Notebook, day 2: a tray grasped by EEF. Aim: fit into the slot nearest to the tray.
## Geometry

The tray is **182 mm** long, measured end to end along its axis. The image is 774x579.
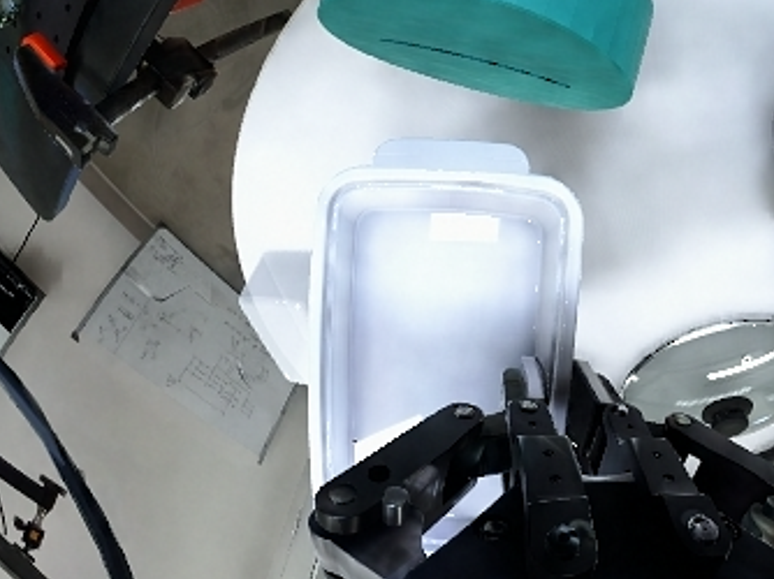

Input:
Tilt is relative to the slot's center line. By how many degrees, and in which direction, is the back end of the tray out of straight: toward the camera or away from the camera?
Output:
14°, toward the camera

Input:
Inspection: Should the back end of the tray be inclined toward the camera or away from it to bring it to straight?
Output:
The back end should be inclined 14° away from the camera.

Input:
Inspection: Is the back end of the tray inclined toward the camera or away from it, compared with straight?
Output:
The back end is inclined 14° toward the camera.

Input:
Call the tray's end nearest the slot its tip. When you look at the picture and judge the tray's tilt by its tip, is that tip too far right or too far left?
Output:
The tip is too far left.

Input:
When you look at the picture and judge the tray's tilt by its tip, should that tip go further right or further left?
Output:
The tip should go further right.
